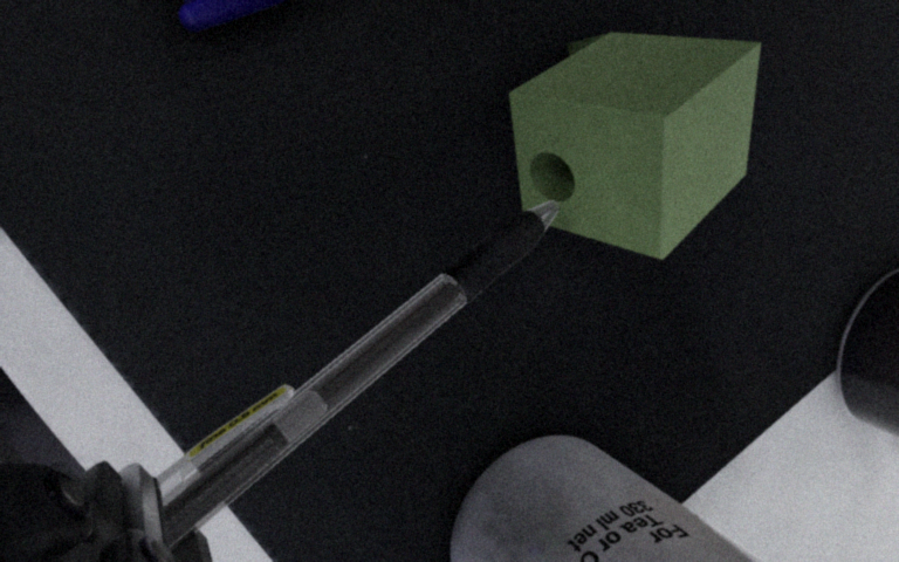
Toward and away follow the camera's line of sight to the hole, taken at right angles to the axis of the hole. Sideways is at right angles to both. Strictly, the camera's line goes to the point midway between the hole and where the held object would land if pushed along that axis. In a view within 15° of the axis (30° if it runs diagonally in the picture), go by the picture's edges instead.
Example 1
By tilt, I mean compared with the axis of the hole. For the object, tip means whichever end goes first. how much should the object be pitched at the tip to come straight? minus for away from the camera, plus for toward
-9°

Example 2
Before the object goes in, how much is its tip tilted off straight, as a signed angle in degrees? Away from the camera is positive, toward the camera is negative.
-9°

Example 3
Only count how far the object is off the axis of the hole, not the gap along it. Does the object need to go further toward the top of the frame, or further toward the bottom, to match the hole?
Further toward the top

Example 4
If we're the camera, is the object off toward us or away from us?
toward us

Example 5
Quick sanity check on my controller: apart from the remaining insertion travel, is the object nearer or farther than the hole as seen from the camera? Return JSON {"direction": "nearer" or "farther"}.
{"direction": "nearer"}

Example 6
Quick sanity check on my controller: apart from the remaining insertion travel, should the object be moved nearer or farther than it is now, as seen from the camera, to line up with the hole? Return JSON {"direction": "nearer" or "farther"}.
{"direction": "farther"}
